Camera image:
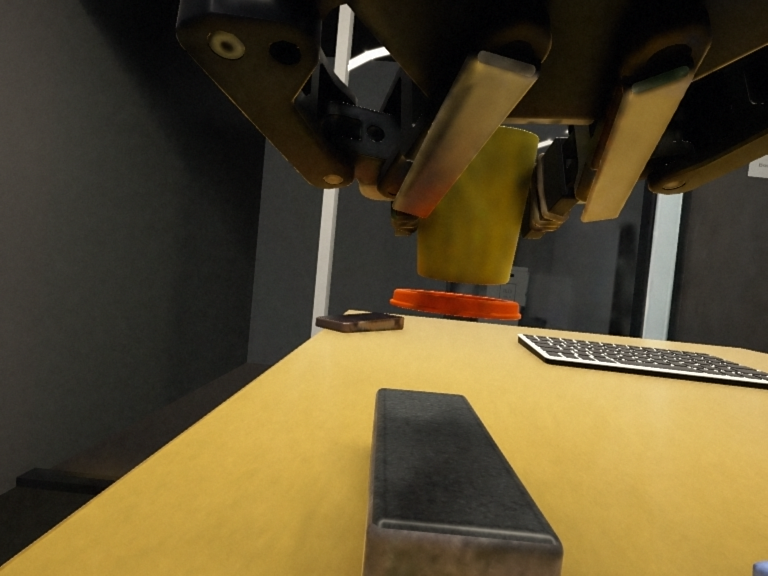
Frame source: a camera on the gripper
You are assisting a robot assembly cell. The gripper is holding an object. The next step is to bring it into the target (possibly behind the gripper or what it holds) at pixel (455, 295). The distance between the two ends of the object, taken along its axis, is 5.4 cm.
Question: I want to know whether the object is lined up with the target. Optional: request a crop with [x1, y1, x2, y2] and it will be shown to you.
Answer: [360, 100, 610, 350]
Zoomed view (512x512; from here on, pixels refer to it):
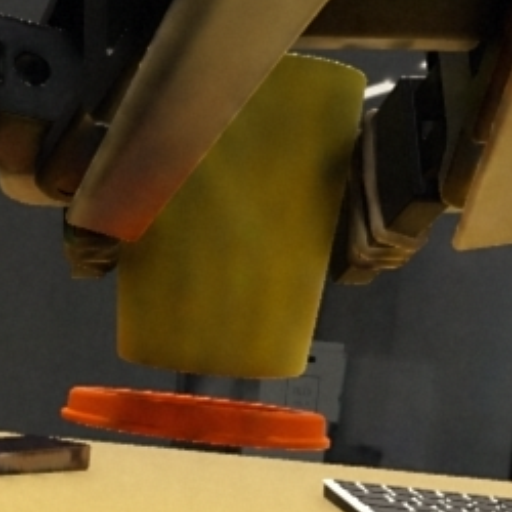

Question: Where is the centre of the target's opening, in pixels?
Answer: (195, 401)

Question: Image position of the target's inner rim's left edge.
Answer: (95, 391)

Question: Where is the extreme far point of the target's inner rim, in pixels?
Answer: (196, 398)

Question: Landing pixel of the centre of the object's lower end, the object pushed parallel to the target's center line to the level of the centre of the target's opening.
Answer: (205, 402)

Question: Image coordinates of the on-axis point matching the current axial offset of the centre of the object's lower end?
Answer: (199, 363)

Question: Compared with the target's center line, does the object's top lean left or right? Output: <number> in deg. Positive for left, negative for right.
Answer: 0

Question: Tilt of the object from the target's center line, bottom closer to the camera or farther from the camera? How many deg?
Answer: Farther, 7°

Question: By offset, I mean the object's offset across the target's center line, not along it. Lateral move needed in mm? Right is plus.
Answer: -2 mm

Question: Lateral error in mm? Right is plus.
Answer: 2 mm

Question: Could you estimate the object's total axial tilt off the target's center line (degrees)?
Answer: 7°
